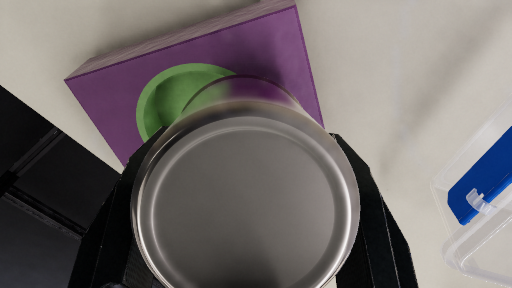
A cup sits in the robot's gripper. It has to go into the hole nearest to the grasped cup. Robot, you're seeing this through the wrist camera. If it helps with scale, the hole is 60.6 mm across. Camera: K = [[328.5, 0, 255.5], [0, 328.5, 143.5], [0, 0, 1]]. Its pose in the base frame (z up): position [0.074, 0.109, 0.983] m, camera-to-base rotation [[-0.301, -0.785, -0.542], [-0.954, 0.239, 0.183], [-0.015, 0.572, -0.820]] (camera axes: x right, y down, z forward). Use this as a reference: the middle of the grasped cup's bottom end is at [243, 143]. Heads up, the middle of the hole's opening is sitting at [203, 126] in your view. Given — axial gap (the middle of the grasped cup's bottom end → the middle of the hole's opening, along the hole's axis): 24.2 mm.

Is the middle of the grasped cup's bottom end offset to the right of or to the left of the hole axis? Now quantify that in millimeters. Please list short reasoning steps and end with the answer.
Leading end at [243, 143], hole at [203, 126]
Gap along the axis ≈ 24.2 mm
Pushed straight in, it lands at [245, 115]
Its miss has a component of 39.7 px to the right
Scale that way ≈ 1.99 px/mm
Offset = 39.7 / 1.99 = 19.9 mm
Answer: 19.9 mm right

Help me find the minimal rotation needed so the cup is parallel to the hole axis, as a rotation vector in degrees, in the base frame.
[-10, -21, 0]

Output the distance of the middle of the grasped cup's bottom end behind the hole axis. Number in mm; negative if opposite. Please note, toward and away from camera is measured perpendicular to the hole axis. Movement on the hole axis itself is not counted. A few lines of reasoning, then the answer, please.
Leading end at [243, 143], hole at [203, 126]
Gap along the axis ≈ 24.2 mm
Pushed straight in, it lands at [245, 115]
Its miss has a component of 18.6 px toward the viewer
Scale that way ≈ 1.69 px/mm
Offset = 18.6 / 1.69 = 11.0 mm
Answer: -11.0

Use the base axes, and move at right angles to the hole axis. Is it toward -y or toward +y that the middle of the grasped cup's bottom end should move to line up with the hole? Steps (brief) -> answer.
Move to the right ≈ -20.0 mm, along [-0.49, -0.87, 0.00]
Move away from the viewer ≈ 11.0 mm, along [-0.87, 0.49, 0.00]
y: -20.0 × -0.87 + 11.0 × 0.49 = 22.8 mm
Answer: +y

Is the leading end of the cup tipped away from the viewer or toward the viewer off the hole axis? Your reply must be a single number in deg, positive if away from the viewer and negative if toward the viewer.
+23

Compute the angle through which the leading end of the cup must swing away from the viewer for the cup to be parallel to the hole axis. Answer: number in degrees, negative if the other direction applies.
-23

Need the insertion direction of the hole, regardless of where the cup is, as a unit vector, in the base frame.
[0.00, 0.00, -1.00]

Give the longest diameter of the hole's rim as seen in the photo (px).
121

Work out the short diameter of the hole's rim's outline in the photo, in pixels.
99

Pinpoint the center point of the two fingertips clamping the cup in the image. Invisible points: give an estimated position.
[245, 135]

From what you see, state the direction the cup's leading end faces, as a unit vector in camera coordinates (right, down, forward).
[-0.05, -0.20, 0.98]

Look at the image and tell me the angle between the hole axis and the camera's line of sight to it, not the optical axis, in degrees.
33

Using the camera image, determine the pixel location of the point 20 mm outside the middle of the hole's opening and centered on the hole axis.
[197, 149]

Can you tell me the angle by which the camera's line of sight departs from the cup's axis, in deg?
12
